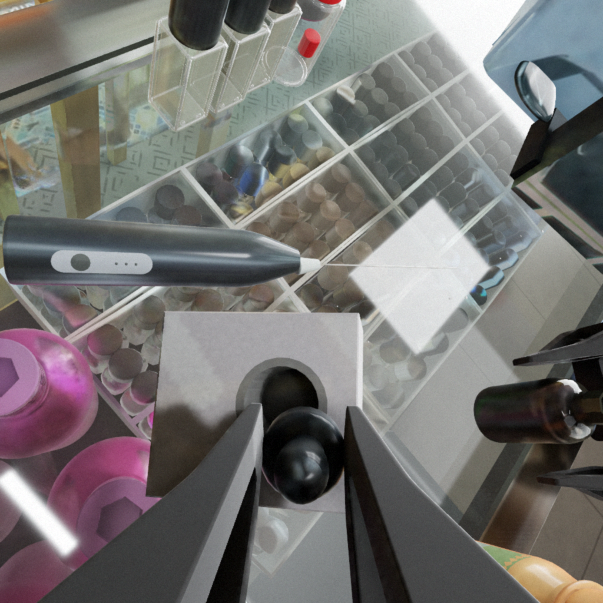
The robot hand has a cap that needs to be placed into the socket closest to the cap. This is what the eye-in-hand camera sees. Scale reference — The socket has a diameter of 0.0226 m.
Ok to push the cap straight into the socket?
Not yet. Swing the cap's rear end 8° to the left and 4° toward the top of the picture, pivoting on its leading end. Move the cap 7.7 mm to the left and 11.0 mm toward the top of the picture. Then push it straight in.
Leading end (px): (303, 446)
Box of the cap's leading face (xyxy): [264, 406, 343, 487]
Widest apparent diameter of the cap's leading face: 82 px
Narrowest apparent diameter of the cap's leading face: 79 px
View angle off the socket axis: 12°
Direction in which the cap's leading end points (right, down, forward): [0.02, 0.13, 0.99]
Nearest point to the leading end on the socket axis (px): (277, 405)
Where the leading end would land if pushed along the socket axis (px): (306, 444)
